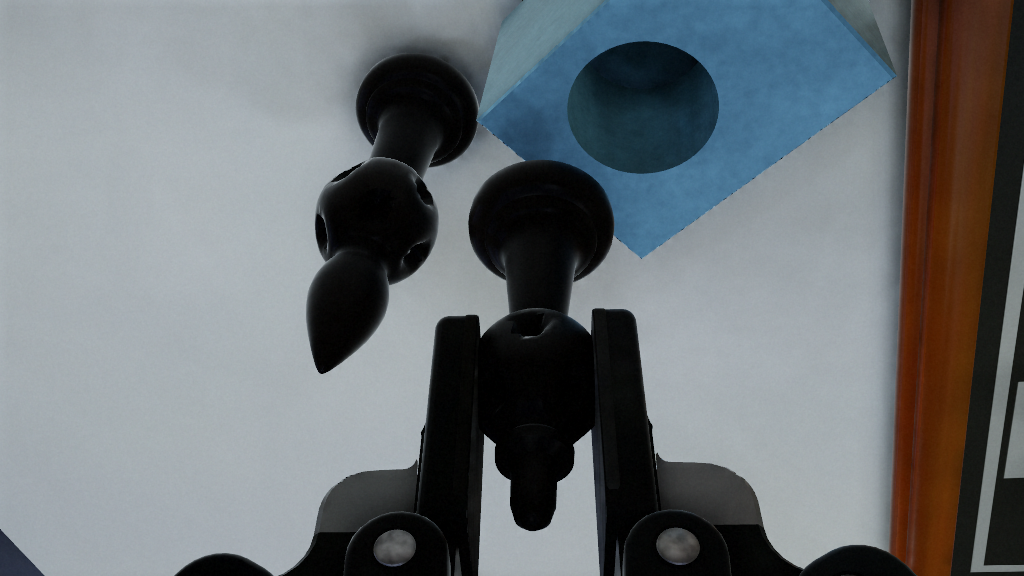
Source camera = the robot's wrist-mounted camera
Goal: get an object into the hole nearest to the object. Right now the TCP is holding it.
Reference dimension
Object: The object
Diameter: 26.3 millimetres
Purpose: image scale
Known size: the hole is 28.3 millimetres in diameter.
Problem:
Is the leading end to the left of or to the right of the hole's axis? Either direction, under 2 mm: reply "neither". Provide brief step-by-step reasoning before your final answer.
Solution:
Leading end at (541, 216), hole at (642, 110)
Gap along the axis ≈ 19.6 mm
Pushed straight in, it lands at (550, 157)
Its miss has a component of 88.0 px to the left
Scale that way ≈ 5.21 px/mm
Offset = 88.0 / 5.21 = 16.9 mm
=> left
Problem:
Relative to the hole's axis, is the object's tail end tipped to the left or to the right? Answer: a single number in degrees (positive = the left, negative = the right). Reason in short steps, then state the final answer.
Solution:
Leading end at (541, 216)
50 mm back along its center line: (535, 424)
If it were straight, that would be at (511, 421)
The difference has a component of 23.7 px to the right
At about 6.94 px/mm, that's 23.7 / 6.94 = 3.4 mm
Its tail end leans asin(3.4 / 50) = 4° that way, so its leading end points to the left
=> -4
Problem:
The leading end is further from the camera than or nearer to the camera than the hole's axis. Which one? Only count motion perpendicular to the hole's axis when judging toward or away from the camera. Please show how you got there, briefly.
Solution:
Leading end at (541, 216), hole at (642, 110)
Gap along the axis ≈ 19.6 mm
Pushed straight in, it lands at (550, 157)
Its miss has a component of 53.6 px further from the camera
Scale that way ≈ 4.48 px/mm
Offset = 53.6 / 4.48 = 12.0 mm
=> further
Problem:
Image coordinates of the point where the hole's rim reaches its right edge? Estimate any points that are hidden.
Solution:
(718, 116)
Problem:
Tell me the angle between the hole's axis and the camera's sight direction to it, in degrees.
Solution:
30°
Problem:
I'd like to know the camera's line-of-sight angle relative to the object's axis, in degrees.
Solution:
37°
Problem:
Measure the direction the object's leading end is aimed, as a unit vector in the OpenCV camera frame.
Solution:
[0.04, -0.65, 0.76]
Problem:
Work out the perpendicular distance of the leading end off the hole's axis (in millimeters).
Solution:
20.7 mm
